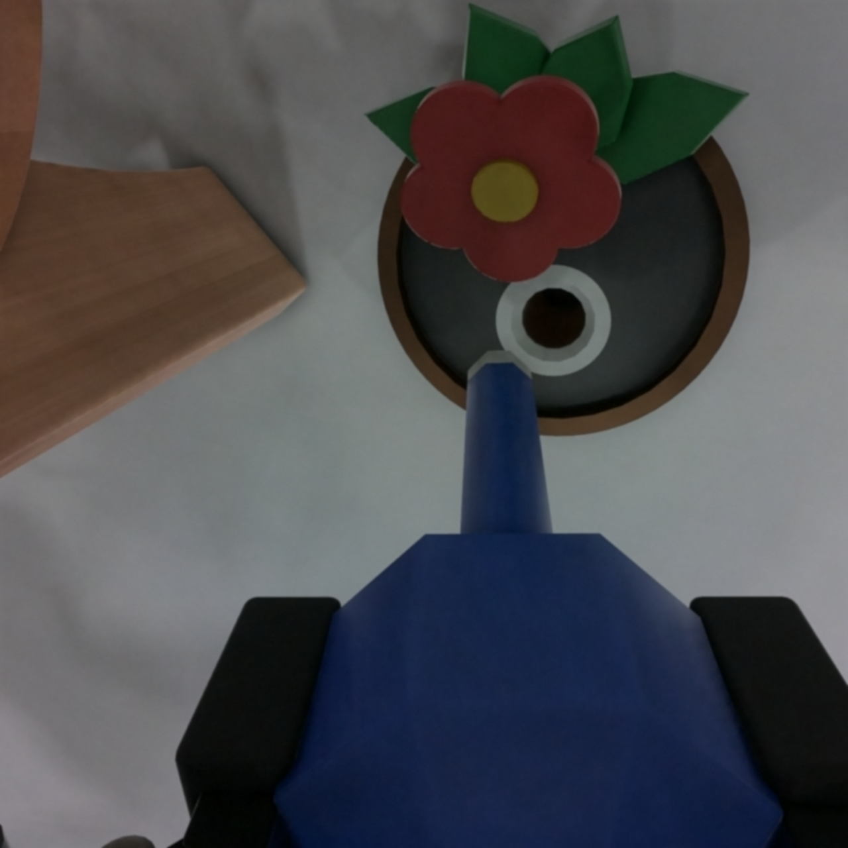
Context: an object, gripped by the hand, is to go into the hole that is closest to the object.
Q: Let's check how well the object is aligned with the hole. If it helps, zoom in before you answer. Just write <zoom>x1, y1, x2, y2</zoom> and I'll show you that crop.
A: <zoom>430, 240, 690, 500</zoom>
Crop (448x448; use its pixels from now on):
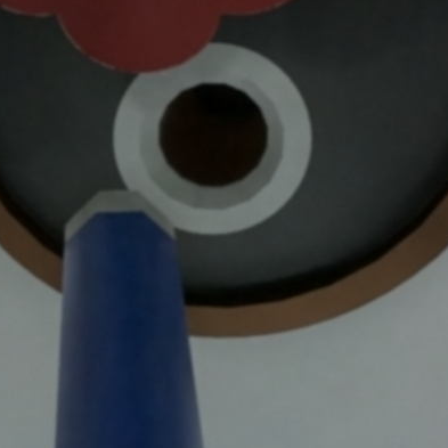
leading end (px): (118, 230)
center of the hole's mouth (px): (210, 141)
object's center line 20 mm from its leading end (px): (123, 329)
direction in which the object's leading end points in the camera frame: [0.07, -0.47, 0.88]
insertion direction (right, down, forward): [0.25, -0.39, 0.89]
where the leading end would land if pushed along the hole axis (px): (154, 159)
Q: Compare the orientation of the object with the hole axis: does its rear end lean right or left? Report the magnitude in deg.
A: right, 11°
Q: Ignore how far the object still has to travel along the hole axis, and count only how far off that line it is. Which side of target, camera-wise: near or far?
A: Far.
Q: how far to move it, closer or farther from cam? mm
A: closer, 4.4 mm
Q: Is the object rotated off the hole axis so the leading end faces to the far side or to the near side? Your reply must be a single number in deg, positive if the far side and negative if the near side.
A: -1
